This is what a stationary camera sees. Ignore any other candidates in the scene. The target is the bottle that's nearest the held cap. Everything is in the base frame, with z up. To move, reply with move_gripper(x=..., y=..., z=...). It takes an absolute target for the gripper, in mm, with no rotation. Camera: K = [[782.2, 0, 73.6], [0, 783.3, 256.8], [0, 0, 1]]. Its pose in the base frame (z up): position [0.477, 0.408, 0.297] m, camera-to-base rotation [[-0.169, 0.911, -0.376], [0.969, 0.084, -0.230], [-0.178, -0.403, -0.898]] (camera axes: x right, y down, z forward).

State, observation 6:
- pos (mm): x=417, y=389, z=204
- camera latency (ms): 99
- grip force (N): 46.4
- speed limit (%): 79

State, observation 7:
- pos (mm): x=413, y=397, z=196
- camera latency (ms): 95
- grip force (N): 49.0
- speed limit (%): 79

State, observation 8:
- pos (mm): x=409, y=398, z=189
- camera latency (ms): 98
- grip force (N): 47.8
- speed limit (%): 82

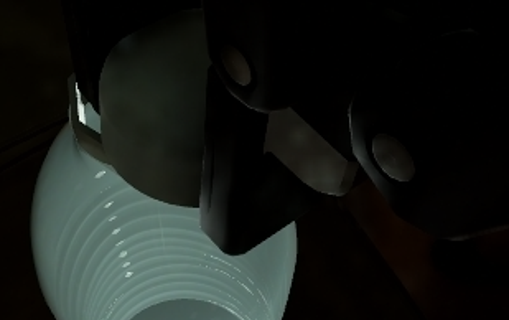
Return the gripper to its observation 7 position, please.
move_gripper(x=413, y=397, z=196)
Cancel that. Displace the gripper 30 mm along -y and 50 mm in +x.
move_gripper(x=459, y=368, z=189)
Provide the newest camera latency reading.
98 ms
